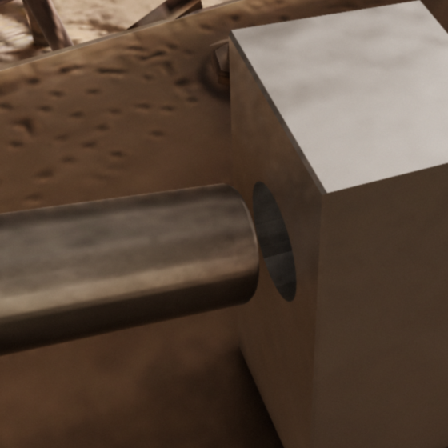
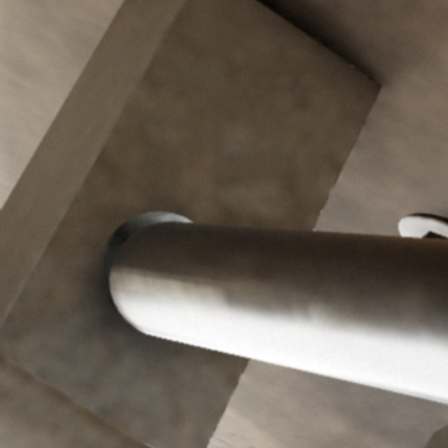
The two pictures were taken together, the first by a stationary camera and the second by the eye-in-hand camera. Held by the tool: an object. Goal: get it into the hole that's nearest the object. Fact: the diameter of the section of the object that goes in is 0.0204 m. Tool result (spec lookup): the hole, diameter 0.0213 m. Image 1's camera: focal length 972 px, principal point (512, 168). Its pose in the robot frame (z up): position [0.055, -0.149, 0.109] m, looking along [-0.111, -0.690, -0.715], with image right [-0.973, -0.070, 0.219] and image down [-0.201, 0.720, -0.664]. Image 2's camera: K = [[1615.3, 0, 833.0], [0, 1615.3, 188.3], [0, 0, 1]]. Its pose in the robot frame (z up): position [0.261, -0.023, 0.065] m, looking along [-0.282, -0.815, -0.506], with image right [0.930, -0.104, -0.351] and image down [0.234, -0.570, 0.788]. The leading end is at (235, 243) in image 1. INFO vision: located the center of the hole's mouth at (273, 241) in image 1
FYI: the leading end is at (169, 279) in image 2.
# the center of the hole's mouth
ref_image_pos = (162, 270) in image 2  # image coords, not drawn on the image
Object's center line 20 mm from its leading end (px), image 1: (108, 265)
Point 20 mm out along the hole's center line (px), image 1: (152, 274)
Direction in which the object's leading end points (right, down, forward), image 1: [0.80, -0.12, 0.59]
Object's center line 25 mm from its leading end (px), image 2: (222, 286)
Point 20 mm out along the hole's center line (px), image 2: (214, 261)
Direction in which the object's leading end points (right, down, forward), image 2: [-0.65, -0.01, 0.76]
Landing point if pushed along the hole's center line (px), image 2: (153, 282)
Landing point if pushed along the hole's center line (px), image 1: (274, 233)
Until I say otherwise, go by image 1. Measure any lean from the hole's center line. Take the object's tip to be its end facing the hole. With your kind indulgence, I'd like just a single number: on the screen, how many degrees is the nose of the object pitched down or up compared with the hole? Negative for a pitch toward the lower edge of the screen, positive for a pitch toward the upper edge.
-5°
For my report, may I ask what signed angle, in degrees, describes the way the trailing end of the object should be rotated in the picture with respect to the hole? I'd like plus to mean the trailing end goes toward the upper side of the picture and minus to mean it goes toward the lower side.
-5°
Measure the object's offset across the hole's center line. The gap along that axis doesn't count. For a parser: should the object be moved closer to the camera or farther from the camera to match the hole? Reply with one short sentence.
It should be moved farther from the camera.
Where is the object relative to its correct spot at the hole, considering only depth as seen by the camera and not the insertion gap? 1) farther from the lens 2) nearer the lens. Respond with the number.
2
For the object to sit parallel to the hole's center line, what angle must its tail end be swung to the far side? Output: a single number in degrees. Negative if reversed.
8
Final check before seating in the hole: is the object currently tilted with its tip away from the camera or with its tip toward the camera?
It is tilted with its tip 8° away from the camera.
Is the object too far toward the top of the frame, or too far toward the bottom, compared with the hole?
Too far toward the top
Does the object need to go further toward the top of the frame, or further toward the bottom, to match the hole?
Further toward the bottom
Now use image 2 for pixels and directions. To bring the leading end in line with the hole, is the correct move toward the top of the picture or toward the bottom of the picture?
Up
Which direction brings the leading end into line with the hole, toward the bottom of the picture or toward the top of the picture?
Up
